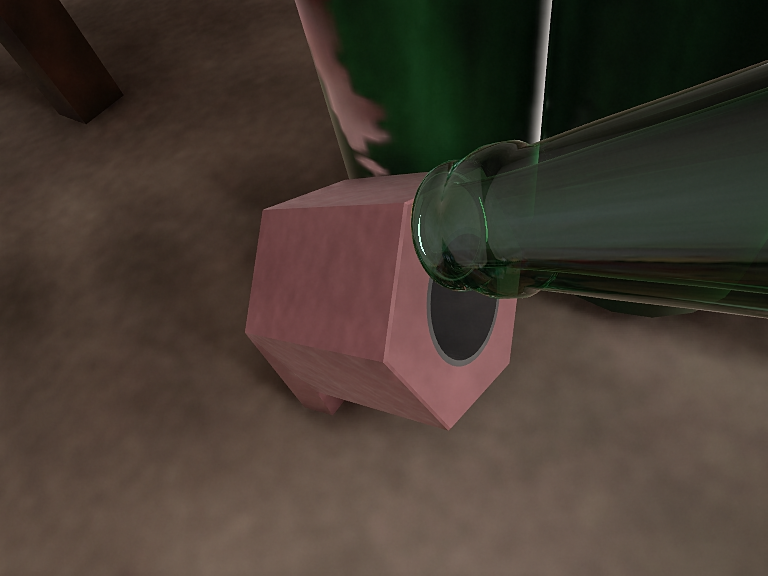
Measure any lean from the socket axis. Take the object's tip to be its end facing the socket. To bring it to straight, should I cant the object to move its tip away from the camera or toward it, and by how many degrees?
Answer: Tip toward the camera, 8°
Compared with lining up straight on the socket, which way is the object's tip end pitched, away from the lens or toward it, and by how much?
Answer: Away from the lens, 8°
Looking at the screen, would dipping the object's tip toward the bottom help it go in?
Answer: No
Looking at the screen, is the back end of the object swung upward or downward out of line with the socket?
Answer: upward
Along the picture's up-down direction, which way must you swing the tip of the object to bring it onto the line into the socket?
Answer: Upward
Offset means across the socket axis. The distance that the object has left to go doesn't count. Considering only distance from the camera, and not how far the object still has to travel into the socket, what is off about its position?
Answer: It is too close to the camera
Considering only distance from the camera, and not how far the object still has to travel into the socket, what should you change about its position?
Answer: Move it farther from the camera
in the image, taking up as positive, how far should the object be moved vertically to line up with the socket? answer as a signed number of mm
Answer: -15 mm
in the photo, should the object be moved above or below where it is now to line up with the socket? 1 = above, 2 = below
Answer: 2
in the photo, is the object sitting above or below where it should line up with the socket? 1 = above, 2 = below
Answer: 1
